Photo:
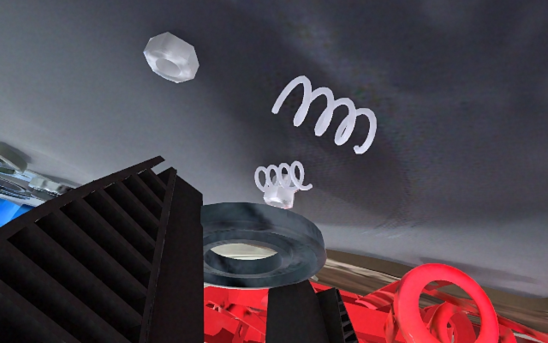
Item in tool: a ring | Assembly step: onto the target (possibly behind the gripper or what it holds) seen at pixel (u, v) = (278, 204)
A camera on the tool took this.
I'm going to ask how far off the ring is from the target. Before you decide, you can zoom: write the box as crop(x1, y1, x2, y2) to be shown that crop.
crop(110, 103, 350, 343)
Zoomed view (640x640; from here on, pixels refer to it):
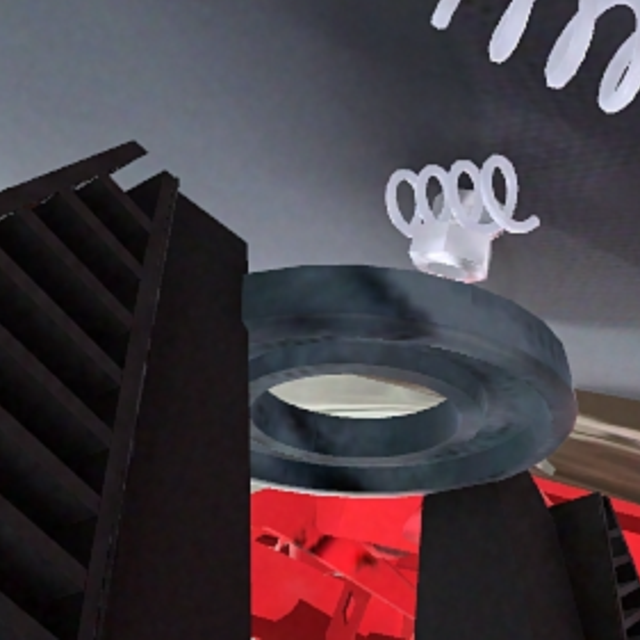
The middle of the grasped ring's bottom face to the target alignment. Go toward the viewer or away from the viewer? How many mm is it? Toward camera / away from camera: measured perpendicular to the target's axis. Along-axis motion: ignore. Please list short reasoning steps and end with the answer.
Leading end at (359, 377), target at (448, 271)
Gap along the axis ≈ 14.7 mm
Pushed straight on, it lands at (390, 256)
Its miss has a component of 0.9 px toward the viewer
Scale that way ≈ 2.38 px/mm
Offset = 0.9 / 2.38 = 0.4 mm
Answer: away, 0.4 mm
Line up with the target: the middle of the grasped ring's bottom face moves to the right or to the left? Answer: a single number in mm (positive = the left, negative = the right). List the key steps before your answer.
Leading end at (359, 377), target at (448, 271)
Gap along the axis ≈ 14.7 mm
Pushed straight on, it lands at (390, 256)
Its miss has a component of 60.1 px to the left
Scale that way ≈ 8.33 px/mm
Offset = 60.1 / 8.33 = 7.2 mm
Answer: -7.2
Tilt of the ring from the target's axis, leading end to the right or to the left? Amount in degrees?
left, 10 deg
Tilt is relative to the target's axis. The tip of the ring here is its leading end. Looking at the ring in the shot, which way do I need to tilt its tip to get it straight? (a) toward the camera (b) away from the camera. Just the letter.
a
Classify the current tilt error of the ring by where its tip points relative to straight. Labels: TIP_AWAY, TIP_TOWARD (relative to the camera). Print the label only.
TIP_AWAY
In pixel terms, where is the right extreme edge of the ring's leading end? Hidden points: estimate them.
(562, 391)
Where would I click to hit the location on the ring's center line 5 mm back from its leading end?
(356, 420)
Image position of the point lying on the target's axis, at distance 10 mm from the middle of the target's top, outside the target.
(430, 352)
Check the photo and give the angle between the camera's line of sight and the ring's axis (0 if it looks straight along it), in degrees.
65 deg
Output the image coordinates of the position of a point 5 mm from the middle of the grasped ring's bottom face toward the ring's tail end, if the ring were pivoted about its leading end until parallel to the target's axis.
(347, 422)
